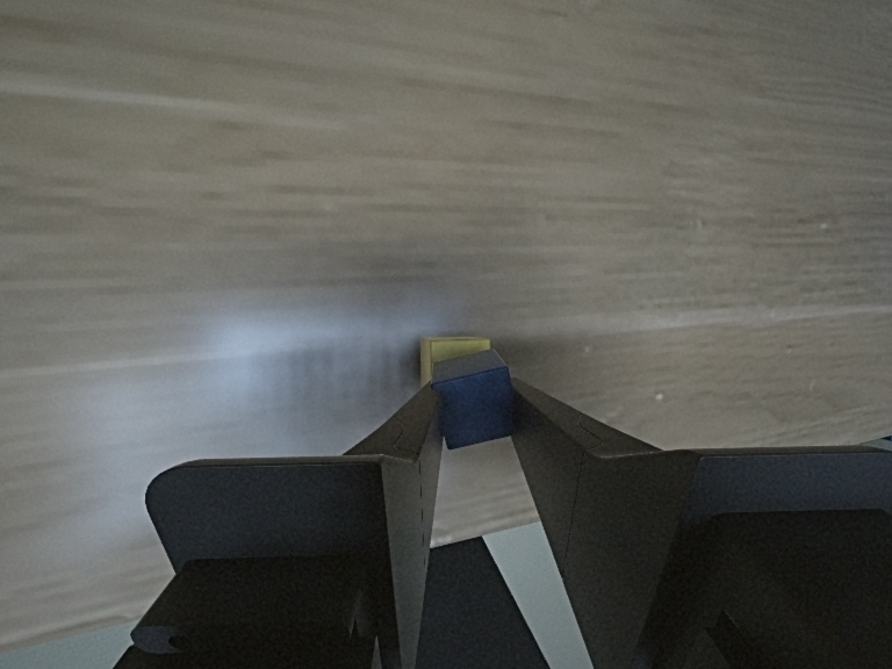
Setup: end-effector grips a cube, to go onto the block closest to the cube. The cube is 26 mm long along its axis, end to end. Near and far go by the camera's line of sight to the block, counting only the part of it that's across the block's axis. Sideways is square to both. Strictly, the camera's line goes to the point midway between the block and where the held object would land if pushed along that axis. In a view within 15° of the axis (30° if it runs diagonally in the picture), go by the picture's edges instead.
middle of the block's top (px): (461, 370)
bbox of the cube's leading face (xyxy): [432, 347, 505, 416]
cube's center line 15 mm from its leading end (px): (473, 396)
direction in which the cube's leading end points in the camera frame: [-0.02, -0.18, 0.98]
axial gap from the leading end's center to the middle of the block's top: 8 mm
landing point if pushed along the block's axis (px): (463, 379)

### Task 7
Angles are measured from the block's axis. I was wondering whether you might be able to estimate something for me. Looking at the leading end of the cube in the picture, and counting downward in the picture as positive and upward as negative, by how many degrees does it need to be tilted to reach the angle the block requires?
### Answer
+14°

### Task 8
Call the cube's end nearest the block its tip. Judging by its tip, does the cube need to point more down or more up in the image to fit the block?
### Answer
down

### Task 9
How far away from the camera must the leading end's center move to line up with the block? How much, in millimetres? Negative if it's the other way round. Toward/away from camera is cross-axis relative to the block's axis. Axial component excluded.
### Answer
-3

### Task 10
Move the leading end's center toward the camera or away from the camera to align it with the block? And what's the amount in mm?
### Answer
3 mm toward

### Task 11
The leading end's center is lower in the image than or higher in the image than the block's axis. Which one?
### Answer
lower

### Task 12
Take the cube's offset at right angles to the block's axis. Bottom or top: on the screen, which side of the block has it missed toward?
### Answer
bottom

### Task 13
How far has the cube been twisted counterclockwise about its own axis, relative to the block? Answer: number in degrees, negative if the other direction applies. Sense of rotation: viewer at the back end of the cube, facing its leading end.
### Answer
14

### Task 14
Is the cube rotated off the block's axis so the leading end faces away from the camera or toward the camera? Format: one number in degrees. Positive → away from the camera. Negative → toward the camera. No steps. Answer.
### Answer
7
